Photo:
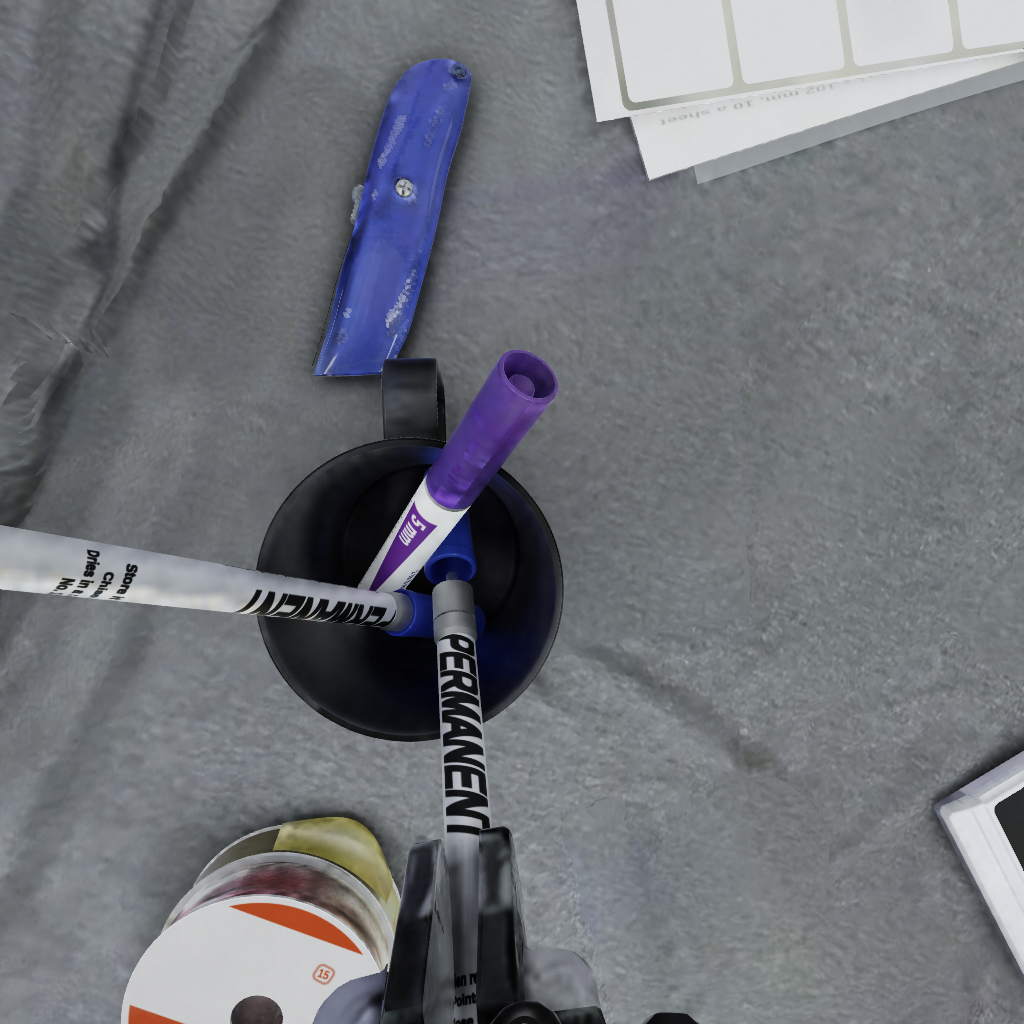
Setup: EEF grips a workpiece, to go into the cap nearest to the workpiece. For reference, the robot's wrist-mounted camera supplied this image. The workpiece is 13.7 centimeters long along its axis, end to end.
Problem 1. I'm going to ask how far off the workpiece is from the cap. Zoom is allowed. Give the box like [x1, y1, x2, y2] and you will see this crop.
[350, 510, 540, 700]
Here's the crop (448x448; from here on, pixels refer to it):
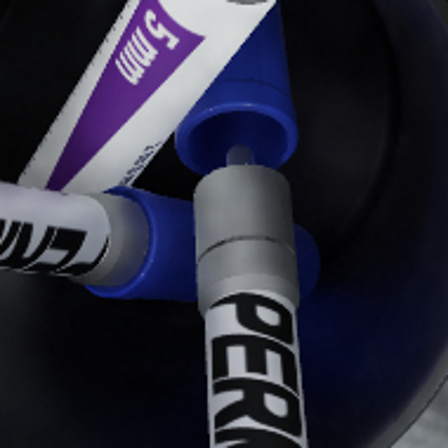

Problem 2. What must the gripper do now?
It's lined up and straight, so guide it straight in.

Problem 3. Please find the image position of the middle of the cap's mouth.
x=237, y=143

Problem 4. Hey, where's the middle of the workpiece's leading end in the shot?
x=239, y=147

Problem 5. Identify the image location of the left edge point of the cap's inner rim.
x=185, y=148

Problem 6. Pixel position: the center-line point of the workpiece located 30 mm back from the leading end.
x=251, y=339

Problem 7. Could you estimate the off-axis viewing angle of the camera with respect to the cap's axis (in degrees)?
51°

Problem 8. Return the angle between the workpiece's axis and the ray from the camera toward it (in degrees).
52°

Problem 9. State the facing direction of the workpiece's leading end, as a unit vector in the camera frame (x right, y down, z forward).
[-0.12, -0.72, 0.69]

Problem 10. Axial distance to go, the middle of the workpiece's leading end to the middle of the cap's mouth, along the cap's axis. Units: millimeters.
0.6 mm

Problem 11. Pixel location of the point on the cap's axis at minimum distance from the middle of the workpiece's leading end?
x=237, y=146

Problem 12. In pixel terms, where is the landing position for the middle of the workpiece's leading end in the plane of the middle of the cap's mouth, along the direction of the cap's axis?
x=239, y=144

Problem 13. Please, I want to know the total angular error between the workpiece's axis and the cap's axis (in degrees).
1°
